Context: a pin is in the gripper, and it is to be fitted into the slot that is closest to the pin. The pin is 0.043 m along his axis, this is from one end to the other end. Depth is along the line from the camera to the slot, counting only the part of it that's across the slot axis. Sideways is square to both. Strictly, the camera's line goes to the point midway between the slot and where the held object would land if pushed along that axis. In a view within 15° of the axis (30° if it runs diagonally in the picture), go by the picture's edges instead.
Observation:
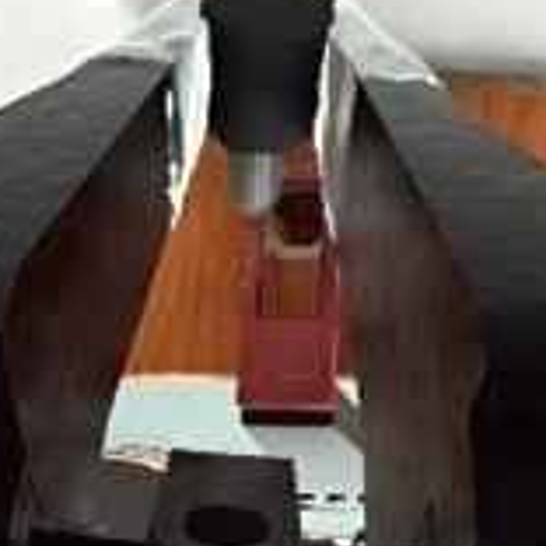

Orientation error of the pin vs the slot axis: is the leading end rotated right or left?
Left
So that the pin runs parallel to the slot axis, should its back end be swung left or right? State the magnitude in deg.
Left, 19.5°
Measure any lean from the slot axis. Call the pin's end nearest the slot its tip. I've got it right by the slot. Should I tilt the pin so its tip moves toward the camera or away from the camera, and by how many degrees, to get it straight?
Tip away from the camera, 3.5°
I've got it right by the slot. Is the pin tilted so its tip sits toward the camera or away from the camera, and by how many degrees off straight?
Tip toward the camera, 3.5°
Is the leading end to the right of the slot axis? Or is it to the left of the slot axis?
Left
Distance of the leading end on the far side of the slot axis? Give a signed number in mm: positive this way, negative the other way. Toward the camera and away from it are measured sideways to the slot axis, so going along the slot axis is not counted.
-0.6
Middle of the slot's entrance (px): [293, 249]
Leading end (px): [252, 203]
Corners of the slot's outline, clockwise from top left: [268, 186], [325, 183], [318, 315], [258, 316]
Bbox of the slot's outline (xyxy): [258, 183, 325, 316]
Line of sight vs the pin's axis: 36.5°
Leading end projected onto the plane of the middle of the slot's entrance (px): [283, 257]
